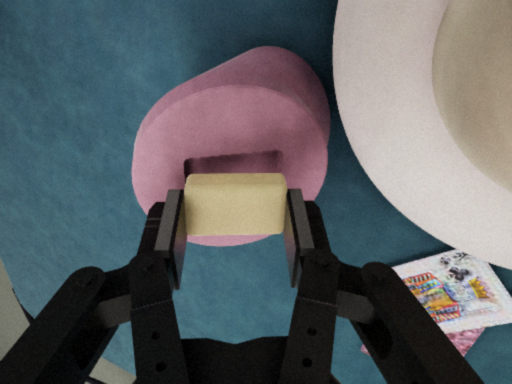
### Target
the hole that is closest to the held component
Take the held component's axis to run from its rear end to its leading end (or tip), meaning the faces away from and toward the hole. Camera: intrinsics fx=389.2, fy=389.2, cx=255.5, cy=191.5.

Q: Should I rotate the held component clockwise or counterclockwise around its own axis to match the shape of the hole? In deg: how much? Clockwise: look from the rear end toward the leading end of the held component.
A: 1° counterclockwise

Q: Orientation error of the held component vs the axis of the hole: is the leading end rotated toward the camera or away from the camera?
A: Away

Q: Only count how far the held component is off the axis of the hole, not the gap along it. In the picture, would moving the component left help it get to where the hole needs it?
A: No

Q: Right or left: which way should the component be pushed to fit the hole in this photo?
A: It should be pushed to the right.

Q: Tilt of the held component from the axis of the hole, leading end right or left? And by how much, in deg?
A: 6° right

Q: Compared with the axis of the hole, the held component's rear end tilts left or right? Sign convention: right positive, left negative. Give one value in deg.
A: -6

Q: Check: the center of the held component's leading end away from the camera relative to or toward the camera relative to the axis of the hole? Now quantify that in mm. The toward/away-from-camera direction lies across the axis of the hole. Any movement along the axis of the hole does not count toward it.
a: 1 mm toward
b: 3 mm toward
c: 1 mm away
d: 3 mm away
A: d

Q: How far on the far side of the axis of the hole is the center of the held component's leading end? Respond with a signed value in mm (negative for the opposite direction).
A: 3
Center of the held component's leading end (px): [235, 195]
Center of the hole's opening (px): [234, 178]
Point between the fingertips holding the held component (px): [235, 212]
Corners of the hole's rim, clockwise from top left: [181, 159], [283, 149], [280, 195], [187, 206]
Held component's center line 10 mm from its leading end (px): [235, 206]
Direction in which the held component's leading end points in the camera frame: [-0.05, -0.48, 0.88]
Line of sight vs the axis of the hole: 38°
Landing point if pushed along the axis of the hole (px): [232, 183]
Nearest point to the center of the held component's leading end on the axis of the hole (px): [236, 190]
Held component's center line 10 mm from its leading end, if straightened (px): [238, 210]
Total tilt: 13°
